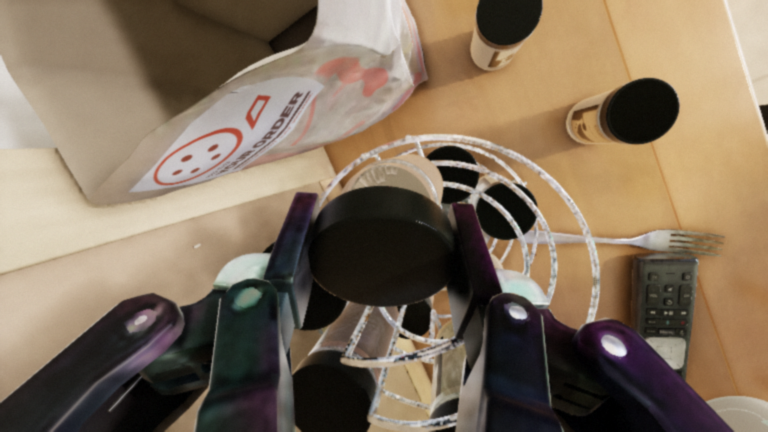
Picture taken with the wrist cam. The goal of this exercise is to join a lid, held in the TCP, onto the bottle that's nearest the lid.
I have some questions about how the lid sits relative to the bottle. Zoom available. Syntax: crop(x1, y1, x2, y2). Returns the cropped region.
crop(240, 100, 490, 350)
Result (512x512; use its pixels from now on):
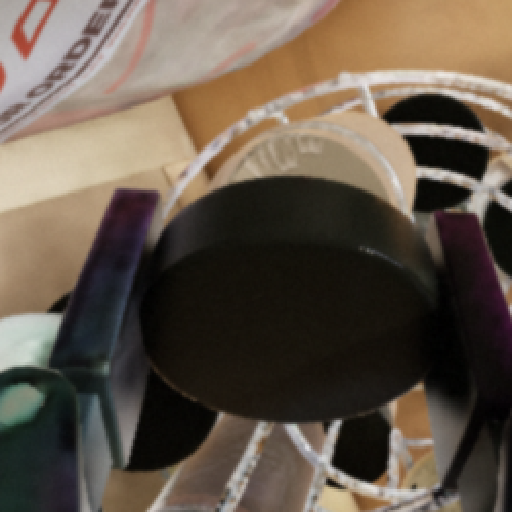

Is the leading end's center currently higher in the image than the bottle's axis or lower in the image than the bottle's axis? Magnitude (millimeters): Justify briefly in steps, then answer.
Leading end at (292, 284), bottle at (306, 222)
Gap along the axis ≈ 37.4 mm
Pushed straight on, it lands at (327, 236)
Its miss has a component of 13.7 px down in the image
Scale that way ≈ 4.57 px/mm
Offset = 13.7 / 4.57 = 3.0 mm
So: 3.0 mm lower

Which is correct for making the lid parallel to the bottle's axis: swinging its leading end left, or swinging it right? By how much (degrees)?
8° right

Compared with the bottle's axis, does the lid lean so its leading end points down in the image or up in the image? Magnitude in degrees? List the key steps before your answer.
Leading end at (292, 284)
10 mm back along its center line: (290, 334)
If it were straight, that would be at (278, 303)
The difference has a component of 34.2 px down in the image
At about 6.44 px/mm, that's 34.2 / 6.44 = 5.3 mm
Its tail end leans asin(5.3 / 10) = 32° that way, so its leading end points up in the image
So: 32° up

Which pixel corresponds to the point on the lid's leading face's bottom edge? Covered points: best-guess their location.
(294, 366)

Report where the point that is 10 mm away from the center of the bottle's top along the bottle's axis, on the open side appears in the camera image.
(297, 231)

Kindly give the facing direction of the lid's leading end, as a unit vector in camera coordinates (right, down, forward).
[0.02, -0.70, 0.72]

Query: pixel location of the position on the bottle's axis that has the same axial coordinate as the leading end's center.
(264, 264)
